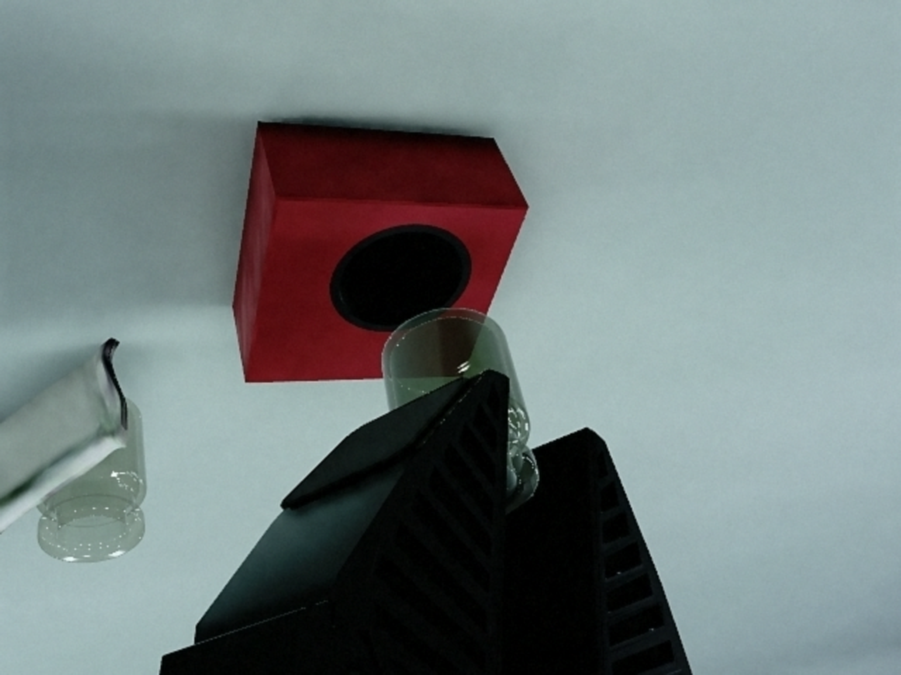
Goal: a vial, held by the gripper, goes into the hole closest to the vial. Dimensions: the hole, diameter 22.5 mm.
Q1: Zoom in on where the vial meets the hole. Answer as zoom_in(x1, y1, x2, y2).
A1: zoom_in(290, 160, 550, 420)
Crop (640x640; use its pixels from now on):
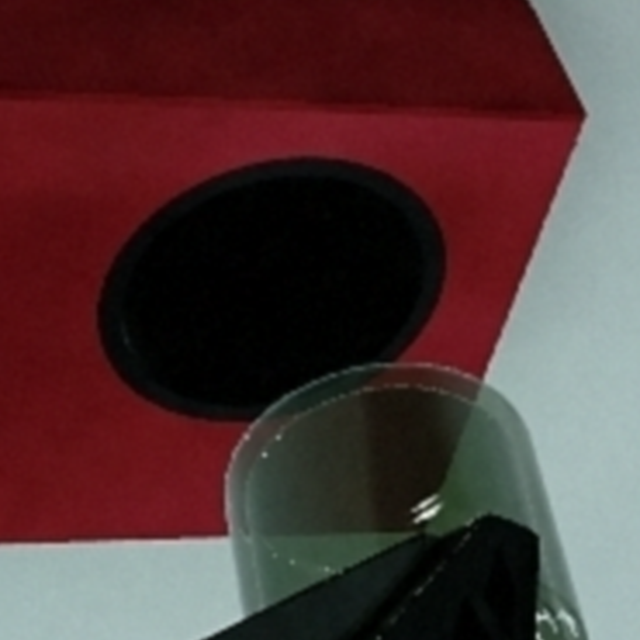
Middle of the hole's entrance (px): [274, 296]
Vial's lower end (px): [378, 472]
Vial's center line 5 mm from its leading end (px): [390, 525]
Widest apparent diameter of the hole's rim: 310 px
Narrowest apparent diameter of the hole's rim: 218 px
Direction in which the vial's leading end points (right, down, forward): [-0.16, -0.70, 0.69]
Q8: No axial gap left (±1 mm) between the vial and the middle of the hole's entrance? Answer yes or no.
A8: No
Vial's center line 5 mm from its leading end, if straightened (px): [398, 525]
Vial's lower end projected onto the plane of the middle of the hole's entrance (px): [320, 311]
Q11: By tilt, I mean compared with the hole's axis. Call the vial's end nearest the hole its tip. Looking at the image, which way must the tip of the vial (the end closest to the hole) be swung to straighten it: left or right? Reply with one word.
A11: left
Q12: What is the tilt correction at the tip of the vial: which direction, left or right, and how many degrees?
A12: Left, 5.6°
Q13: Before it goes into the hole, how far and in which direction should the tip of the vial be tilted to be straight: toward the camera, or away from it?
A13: 3.5° toward the camera
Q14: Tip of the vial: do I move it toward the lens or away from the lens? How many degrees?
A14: Toward the lens, 3.5°
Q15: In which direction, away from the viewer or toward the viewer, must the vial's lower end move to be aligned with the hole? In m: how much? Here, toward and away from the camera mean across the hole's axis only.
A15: 0.0031 m toward
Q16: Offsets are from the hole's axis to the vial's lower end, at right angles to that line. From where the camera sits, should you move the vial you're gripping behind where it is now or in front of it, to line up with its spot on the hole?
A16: In front
